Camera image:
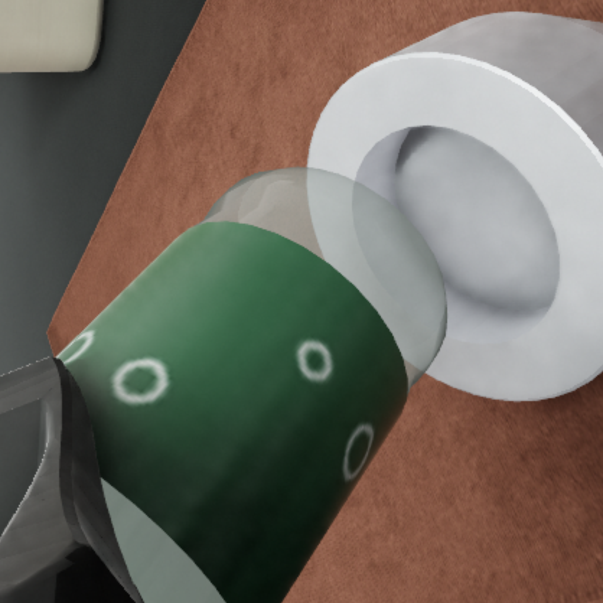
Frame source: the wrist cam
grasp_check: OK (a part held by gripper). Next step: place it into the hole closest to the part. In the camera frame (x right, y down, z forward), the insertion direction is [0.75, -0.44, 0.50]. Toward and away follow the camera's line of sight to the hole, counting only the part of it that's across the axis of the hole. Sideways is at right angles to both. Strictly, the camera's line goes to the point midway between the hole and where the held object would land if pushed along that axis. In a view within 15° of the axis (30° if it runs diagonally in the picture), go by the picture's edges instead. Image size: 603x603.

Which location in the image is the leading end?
(334, 265)
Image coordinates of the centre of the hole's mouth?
(445, 239)
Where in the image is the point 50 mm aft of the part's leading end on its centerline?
(216, 411)
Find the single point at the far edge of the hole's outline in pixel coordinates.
(378, 281)
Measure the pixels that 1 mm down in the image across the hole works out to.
3.8
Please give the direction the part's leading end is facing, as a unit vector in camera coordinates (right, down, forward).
[0.58, -0.61, 0.53]
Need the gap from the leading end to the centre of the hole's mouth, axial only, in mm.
36 mm
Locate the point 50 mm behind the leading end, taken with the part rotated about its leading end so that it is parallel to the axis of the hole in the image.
(177, 368)
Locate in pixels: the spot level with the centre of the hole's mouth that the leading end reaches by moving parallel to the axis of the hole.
(424, 206)
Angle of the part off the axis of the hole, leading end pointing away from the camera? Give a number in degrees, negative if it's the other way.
1.4
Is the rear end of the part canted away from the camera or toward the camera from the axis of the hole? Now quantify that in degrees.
Toward, 1.4°
